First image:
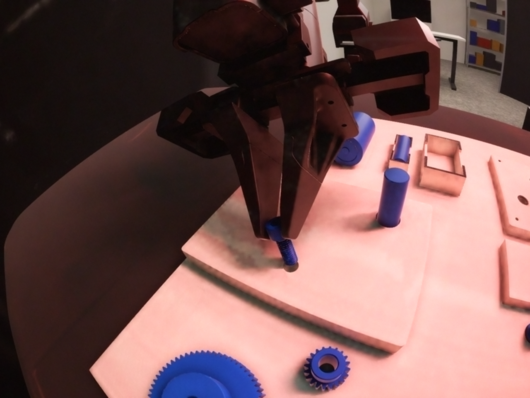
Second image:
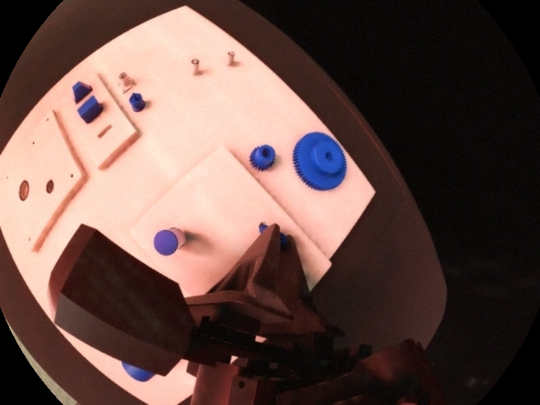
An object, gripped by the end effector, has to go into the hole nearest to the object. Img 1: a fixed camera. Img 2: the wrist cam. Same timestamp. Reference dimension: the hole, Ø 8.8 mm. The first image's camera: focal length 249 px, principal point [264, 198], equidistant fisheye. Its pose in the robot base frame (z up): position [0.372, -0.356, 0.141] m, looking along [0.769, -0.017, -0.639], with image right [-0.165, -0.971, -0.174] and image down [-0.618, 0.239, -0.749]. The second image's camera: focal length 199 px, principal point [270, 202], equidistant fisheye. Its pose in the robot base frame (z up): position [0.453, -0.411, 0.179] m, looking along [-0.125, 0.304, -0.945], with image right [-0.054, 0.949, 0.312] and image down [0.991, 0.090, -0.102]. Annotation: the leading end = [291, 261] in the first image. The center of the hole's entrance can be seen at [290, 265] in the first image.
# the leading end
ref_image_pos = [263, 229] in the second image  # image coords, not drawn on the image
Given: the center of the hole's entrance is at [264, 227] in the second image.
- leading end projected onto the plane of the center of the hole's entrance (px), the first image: [291, 263]
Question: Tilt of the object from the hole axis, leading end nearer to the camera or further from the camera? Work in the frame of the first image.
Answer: nearer
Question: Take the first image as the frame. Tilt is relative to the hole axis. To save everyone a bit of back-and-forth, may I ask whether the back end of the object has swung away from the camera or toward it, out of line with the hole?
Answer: Away
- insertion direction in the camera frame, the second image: [-0.31, 0.10, 0.94]
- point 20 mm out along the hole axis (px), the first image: [287, 244]
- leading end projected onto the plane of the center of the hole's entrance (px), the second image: [263, 229]
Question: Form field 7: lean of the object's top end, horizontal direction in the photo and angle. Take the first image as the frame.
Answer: Left, 9°
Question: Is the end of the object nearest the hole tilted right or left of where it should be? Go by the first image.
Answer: right
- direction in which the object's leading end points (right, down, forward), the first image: [0.33, 0.86, 0.40]
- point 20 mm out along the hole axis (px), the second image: [272, 227]
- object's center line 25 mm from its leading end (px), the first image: [278, 226]
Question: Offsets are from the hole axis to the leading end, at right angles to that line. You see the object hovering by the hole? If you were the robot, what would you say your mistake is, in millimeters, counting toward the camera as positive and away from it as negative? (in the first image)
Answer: -1.7 mm
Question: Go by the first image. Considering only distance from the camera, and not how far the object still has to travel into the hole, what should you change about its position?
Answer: Move it closer to the camera
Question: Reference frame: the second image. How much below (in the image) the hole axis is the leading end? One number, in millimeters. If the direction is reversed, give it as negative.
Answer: +1.6
